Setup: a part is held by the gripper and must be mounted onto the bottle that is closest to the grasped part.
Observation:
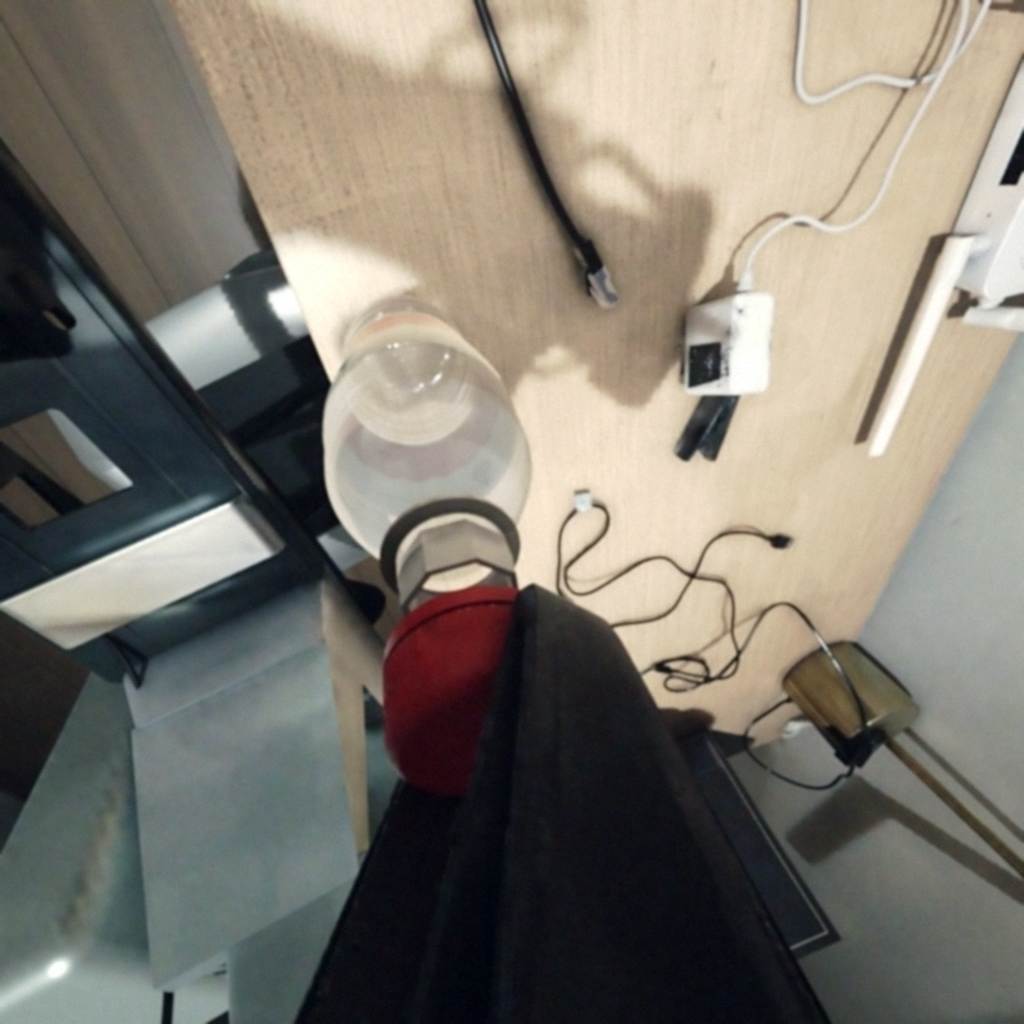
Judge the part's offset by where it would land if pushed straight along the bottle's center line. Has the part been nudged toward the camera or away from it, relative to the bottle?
Toward it
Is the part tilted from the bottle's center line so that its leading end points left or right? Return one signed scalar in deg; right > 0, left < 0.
2
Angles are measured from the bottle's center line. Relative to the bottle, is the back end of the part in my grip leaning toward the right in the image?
No
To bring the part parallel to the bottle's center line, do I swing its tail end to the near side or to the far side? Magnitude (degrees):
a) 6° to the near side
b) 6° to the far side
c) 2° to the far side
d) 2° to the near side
c
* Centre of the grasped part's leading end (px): (475, 652)
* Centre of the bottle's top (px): (464, 606)
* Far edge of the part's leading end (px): (487, 702)
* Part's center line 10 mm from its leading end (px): (485, 703)
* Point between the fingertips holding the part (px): (497, 678)
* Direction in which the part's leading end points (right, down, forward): [-0.22, -0.53, 0.82]
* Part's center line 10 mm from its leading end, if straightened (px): (488, 703)
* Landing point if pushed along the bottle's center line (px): (461, 593)
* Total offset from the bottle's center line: 3.9 mm
